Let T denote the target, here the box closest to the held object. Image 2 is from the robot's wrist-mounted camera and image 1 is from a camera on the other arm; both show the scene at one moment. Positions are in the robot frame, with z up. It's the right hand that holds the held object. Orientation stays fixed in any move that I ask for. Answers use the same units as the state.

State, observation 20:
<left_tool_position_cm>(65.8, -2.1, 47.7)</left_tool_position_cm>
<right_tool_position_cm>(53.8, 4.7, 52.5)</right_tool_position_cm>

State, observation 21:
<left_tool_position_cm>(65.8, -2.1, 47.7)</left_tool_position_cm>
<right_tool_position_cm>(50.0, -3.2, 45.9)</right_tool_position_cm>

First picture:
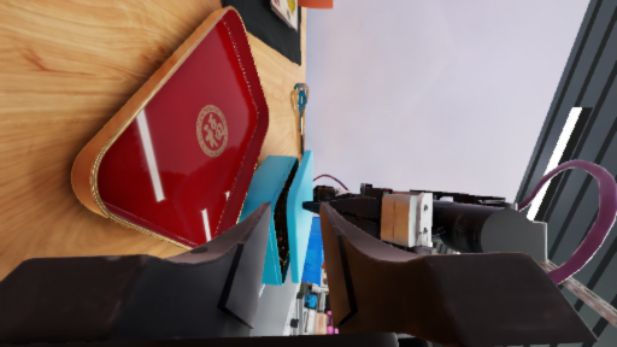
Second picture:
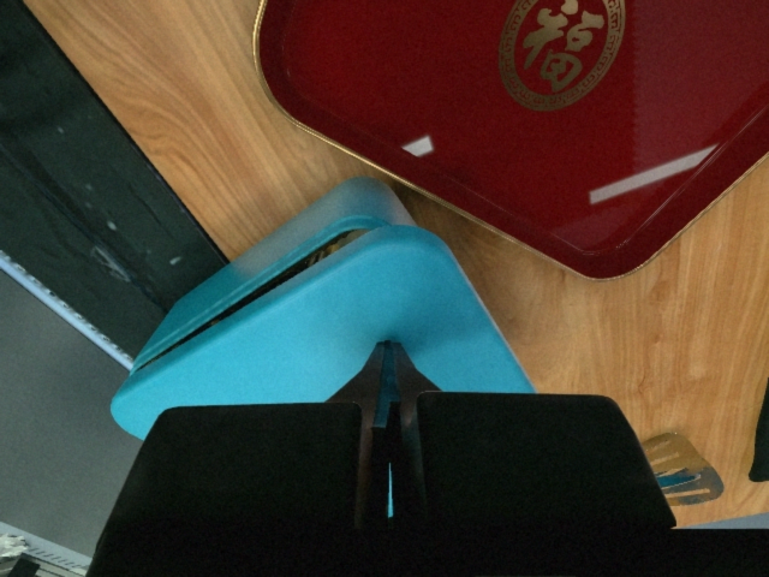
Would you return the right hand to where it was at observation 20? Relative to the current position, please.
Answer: (3.8, 7.9, 6.6)
